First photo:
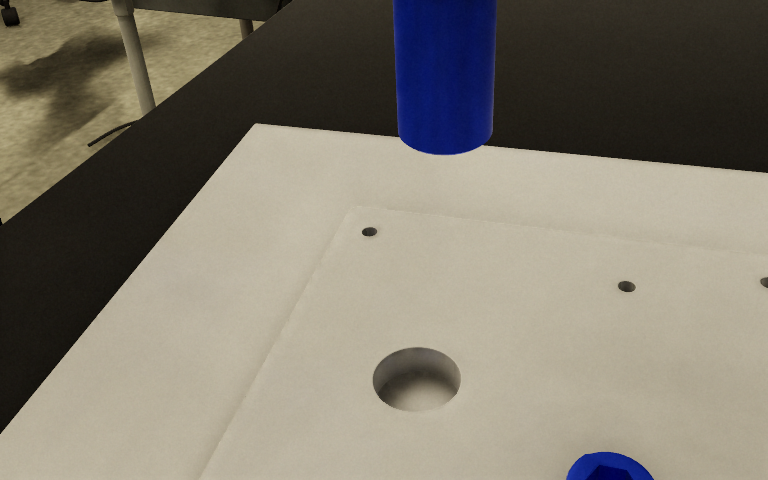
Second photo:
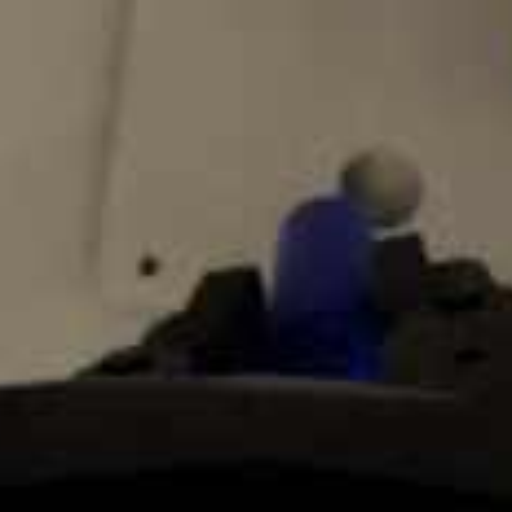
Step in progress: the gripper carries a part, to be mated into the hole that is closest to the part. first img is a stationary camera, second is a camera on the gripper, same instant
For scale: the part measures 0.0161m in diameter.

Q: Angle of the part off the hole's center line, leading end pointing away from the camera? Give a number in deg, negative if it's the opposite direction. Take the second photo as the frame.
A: +1
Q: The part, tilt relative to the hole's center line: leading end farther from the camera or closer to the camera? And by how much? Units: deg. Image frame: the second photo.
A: 1 degree farther
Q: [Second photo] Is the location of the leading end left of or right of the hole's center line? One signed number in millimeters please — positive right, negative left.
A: -10
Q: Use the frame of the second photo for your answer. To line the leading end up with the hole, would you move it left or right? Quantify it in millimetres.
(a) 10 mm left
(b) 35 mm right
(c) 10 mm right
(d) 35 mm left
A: c
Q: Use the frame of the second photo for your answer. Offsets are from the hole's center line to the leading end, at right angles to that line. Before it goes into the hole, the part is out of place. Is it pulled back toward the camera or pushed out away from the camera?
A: Pulled back
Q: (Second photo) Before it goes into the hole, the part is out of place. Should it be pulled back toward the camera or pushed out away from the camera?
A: Pushed out
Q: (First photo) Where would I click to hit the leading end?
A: [445, 132]
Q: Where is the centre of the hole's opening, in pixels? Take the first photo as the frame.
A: [416, 377]
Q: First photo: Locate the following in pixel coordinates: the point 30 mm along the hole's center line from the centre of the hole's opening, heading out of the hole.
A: [410, 258]
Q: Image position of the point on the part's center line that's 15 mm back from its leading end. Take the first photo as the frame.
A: [444, 50]
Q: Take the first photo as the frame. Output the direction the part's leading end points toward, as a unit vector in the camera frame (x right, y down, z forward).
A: [0.05, 0.80, 0.60]
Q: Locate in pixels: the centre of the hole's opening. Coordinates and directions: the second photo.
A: [380, 189]
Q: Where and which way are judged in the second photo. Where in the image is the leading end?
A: [327, 244]
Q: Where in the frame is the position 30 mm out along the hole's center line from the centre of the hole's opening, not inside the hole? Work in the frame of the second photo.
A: [387, 237]
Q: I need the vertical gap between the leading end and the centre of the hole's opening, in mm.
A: 49
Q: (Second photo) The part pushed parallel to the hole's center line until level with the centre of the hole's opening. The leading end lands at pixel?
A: [328, 163]
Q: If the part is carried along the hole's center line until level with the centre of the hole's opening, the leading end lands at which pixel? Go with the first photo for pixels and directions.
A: [448, 341]
